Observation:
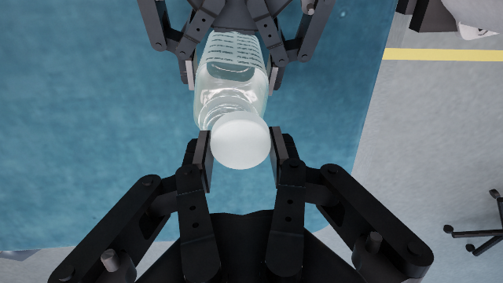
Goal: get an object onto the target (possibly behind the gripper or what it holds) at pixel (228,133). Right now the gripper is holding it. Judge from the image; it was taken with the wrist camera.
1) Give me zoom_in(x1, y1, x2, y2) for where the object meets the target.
zoom_in(180, 70, 300, 190)
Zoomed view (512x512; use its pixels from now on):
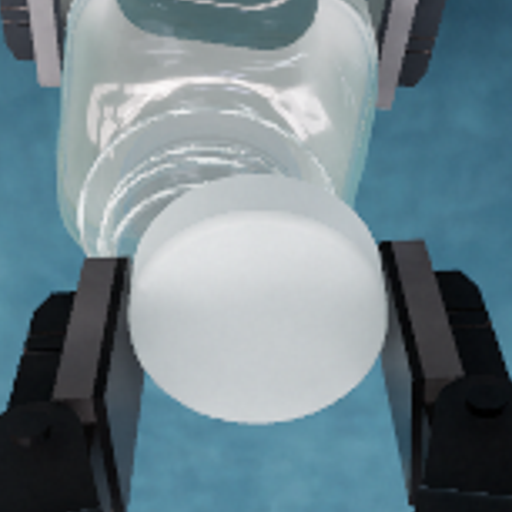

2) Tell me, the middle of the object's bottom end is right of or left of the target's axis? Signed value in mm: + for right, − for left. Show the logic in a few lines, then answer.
Leading end at [257, 284], target at [207, 271]
Gap along the axis ≈ 5.0 mm
Pushed straight on, it lands at [257, 266]
Its miss has a component of 49.5 px right
Scale that way ≈ 6.27 px/mm
Offset = 49.5 / 6.27 = 7.9 mm
Answer: 7.9

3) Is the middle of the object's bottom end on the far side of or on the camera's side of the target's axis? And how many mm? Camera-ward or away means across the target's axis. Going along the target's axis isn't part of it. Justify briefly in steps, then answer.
Leading end at [257, 284], target at [207, 271]
Gap along the axis ≈ 5.0 mm
Pushed straight on, it lands at [257, 266]
Its miss has a component of 5.2 px towards the camera
Scale that way ≈ 5.22 px/mm
Offset = 5.2 / 5.22 = 1.0 mm
Answer: Camera's side, 1.0 mm

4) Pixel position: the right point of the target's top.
[309, 272]

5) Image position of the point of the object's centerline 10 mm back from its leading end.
[258, 321]

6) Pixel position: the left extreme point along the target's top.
[105, 270]

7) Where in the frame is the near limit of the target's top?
[206, 181]

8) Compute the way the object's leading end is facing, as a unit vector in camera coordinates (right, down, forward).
[-0.05, -0.57, 0.82]
